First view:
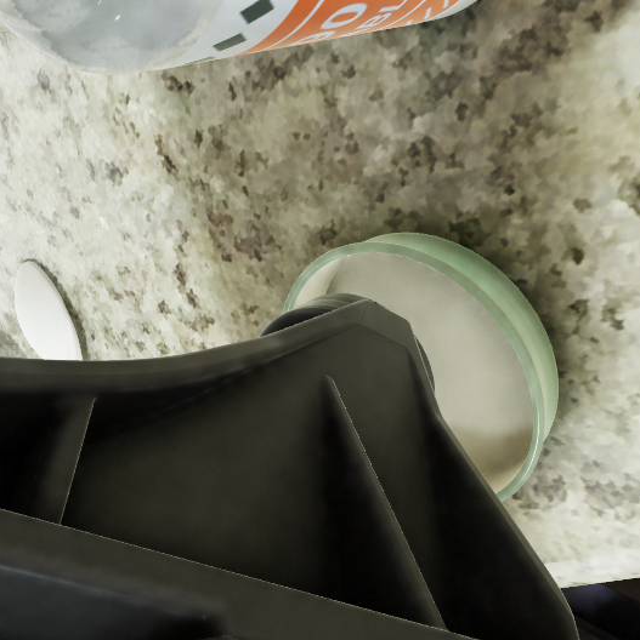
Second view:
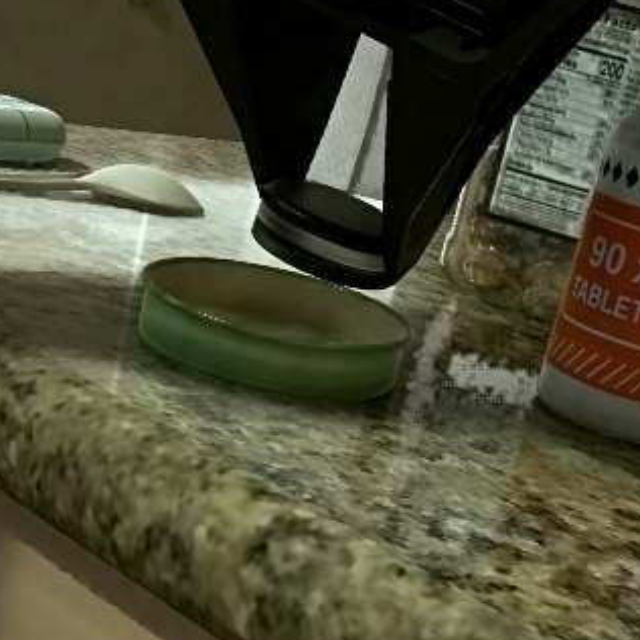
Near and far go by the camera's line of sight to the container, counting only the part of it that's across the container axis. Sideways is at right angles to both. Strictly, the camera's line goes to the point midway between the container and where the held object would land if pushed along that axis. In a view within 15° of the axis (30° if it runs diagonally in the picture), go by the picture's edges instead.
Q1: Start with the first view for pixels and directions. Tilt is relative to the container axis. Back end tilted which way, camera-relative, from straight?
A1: Toward the camera.

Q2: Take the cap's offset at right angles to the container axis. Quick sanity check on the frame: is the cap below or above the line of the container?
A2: Above
